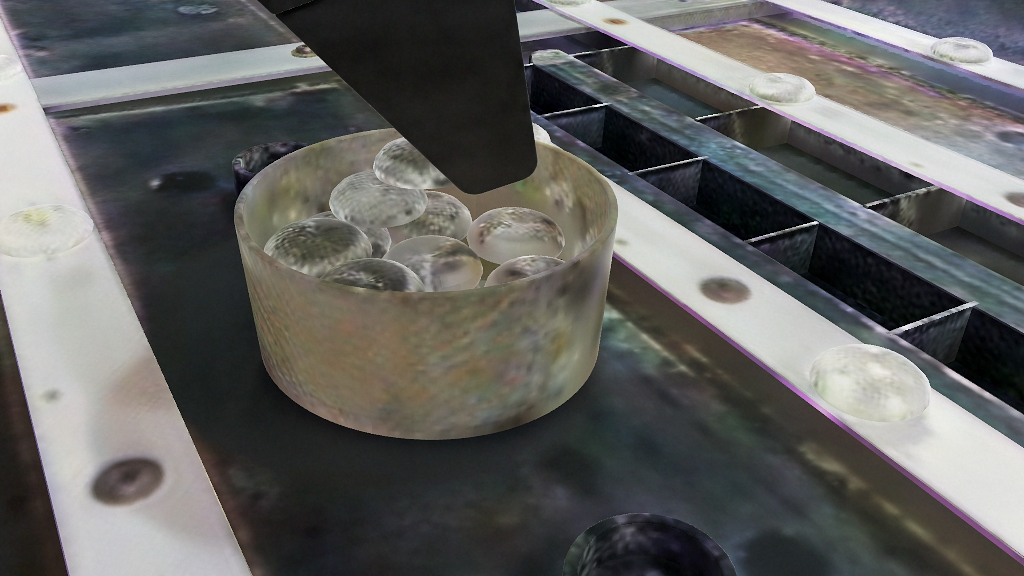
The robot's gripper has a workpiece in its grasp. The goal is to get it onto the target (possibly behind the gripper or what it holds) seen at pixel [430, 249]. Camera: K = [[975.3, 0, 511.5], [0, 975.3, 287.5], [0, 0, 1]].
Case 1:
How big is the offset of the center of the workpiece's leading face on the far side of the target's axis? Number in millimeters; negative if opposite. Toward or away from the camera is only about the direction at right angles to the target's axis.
3.9
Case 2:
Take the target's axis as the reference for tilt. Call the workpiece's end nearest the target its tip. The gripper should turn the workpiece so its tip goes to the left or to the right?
So the tip goes to the left.
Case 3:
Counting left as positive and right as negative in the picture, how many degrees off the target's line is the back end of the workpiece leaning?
2°
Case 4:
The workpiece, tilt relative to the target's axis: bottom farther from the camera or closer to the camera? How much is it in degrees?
4° closer
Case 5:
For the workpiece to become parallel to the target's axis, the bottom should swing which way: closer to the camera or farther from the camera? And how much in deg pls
4° farther
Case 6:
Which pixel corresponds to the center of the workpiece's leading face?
[427, 170]
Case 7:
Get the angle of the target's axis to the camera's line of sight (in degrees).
61
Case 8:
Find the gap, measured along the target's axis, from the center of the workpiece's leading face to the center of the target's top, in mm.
11.1
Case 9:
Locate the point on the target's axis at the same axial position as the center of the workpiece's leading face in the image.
[428, 181]
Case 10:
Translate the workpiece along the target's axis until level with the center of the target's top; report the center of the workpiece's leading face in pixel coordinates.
[429, 237]
